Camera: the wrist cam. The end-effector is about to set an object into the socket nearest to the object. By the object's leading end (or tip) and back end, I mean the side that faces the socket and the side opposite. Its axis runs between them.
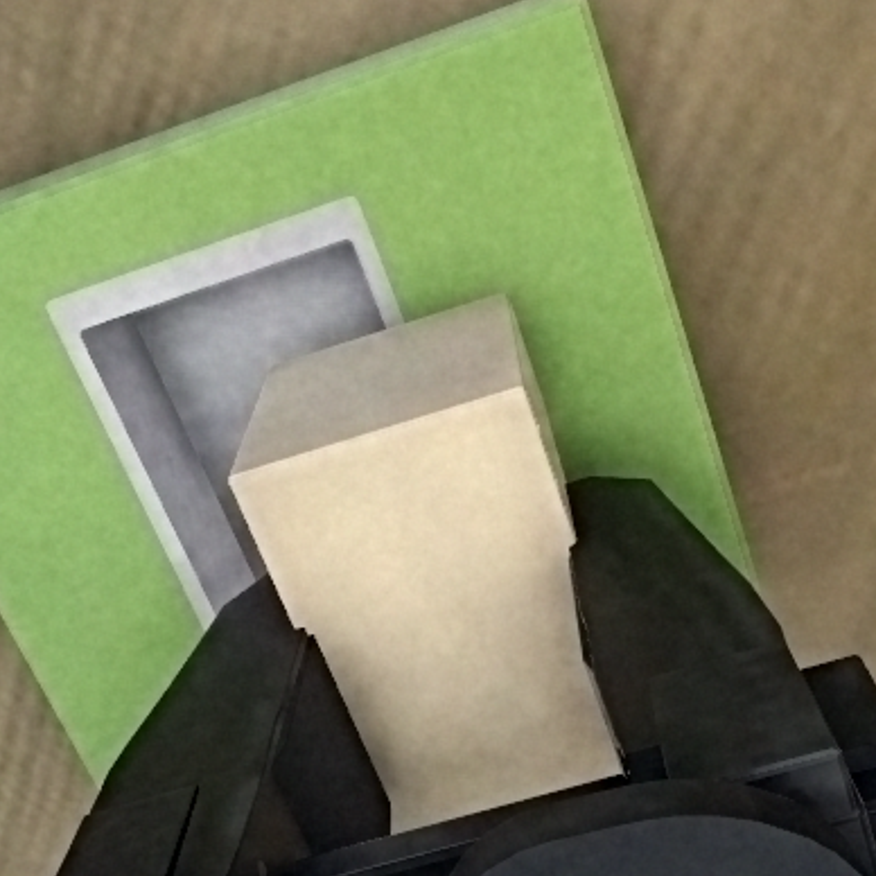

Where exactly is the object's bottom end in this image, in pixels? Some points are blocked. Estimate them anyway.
[470, 551]

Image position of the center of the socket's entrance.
[319, 530]

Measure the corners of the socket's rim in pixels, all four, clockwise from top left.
[77, 331], [350, 237], [532, 706], [292, 774]

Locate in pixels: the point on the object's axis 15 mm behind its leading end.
[472, 618]

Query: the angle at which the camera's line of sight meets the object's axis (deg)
30°

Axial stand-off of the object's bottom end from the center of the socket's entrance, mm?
1.3 mm

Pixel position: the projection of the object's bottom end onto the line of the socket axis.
[317, 535]

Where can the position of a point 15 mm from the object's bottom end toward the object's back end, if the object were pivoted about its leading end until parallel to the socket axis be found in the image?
[470, 618]

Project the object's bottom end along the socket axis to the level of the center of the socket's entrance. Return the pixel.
[470, 546]

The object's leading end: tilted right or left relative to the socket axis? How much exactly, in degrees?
left, 1°

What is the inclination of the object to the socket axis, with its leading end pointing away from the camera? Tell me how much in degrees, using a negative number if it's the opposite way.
0

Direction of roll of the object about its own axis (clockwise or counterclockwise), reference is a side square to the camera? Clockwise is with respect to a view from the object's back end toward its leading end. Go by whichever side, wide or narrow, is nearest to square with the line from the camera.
counterclockwise
